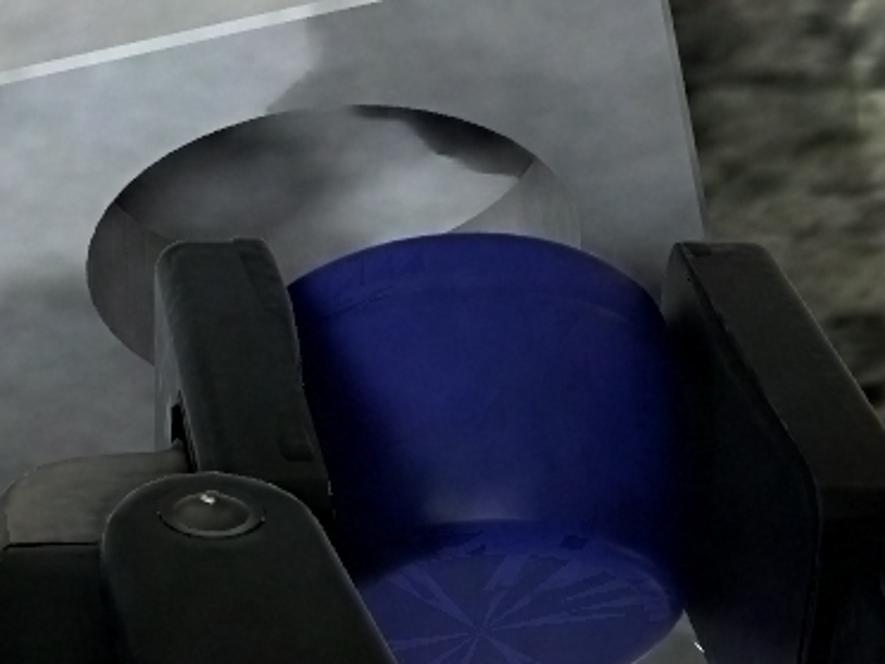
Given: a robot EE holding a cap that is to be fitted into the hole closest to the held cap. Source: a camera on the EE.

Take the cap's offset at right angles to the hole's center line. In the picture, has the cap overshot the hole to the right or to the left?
It has overshot to the right.
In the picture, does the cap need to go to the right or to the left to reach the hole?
It needs to go to the left.
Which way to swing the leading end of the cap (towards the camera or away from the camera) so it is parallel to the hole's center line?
Away
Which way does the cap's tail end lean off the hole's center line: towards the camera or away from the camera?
Away
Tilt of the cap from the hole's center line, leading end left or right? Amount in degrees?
Right, 1°
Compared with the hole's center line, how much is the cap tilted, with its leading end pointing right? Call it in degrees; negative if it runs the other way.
1
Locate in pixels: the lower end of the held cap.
[447, 342]
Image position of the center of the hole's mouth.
[332, 264]
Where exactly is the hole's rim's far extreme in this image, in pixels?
[352, 399]
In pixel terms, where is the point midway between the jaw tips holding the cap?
[448, 370]
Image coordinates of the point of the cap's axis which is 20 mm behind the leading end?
[476, 599]
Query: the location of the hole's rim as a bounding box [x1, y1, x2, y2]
[87, 106, 580, 400]
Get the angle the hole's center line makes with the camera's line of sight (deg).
54°
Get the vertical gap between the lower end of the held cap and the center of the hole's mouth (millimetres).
8.4 mm
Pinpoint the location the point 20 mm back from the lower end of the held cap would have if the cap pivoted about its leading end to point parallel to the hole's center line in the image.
[482, 592]
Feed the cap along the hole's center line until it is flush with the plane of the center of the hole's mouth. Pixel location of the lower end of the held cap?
[433, 248]
